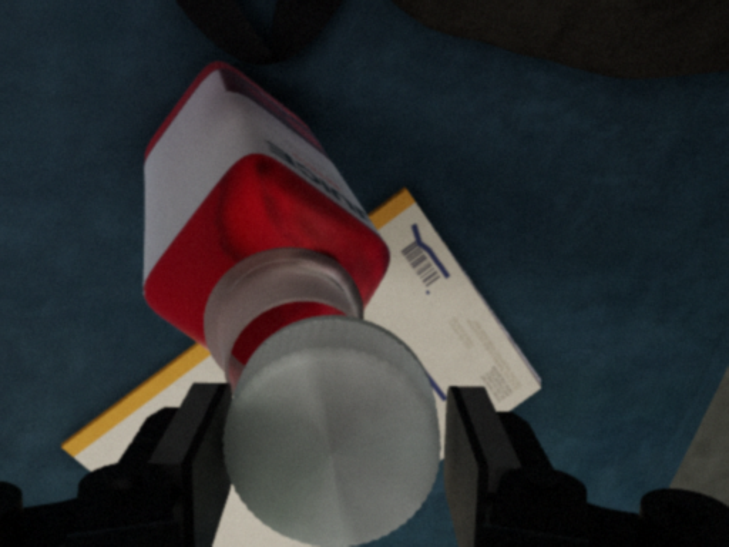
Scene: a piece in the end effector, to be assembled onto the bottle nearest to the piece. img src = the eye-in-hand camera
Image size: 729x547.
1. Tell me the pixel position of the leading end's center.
(335, 410)

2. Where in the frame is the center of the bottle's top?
(299, 363)

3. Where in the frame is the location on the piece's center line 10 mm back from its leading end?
(334, 432)

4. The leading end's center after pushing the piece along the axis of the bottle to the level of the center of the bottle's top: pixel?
(313, 350)

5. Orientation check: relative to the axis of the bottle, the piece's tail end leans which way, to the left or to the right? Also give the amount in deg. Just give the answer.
10° left

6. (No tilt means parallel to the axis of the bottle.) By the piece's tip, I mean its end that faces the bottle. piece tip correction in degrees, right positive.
-10

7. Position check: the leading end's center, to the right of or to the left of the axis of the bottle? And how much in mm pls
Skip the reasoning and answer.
4.0 mm right

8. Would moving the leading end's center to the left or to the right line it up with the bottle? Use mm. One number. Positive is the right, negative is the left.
-4.0

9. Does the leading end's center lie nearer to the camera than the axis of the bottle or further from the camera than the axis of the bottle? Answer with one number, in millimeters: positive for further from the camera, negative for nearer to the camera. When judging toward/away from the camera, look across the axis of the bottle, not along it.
-2.1

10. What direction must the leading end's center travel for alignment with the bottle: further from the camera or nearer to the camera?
Further

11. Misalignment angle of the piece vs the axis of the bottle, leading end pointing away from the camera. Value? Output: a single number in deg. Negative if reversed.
15

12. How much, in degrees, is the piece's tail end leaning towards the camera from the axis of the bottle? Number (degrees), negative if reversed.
15

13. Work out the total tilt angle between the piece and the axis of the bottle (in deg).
18
